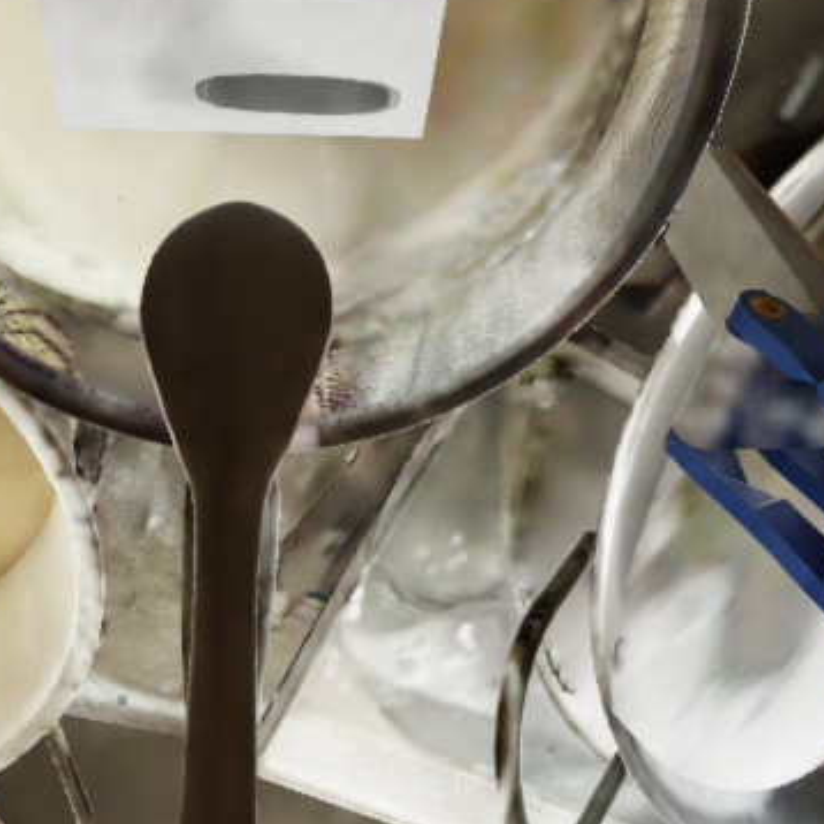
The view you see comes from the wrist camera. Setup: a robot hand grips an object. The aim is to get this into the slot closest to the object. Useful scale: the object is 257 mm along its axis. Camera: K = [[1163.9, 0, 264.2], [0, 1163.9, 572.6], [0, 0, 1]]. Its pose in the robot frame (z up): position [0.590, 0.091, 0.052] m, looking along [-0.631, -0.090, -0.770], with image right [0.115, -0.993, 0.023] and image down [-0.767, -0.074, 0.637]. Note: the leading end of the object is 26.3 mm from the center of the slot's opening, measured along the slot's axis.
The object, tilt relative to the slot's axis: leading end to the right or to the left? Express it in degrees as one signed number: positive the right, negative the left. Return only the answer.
-1.0

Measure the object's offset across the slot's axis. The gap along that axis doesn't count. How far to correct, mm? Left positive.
-11.4 mm

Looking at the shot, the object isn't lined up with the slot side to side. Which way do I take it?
Right

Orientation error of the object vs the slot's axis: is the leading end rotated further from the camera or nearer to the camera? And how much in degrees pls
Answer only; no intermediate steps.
4.9 degrees further

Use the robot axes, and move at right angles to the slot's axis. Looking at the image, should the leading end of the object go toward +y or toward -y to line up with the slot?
-y

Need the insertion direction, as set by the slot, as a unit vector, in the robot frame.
[0.39, 0.00, -0.92]

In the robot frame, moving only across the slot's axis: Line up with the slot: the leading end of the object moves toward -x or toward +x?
+x

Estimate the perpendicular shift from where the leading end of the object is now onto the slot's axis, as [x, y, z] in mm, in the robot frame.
[7.4, -10.7, 3.1]

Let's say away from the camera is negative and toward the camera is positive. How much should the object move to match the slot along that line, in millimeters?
+7.0 mm

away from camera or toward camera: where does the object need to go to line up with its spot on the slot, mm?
toward camera, 7.0 mm

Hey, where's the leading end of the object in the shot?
[240, 207]

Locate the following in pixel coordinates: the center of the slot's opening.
[297, 94]

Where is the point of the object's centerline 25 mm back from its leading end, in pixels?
[238, 292]

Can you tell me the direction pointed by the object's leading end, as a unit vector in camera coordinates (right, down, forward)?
[0.01, -0.84, 0.54]

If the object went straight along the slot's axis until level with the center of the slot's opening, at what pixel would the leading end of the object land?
[244, 119]

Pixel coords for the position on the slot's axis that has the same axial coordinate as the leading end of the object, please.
[296, 184]

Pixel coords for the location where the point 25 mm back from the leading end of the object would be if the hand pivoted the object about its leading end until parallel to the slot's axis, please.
[236, 300]
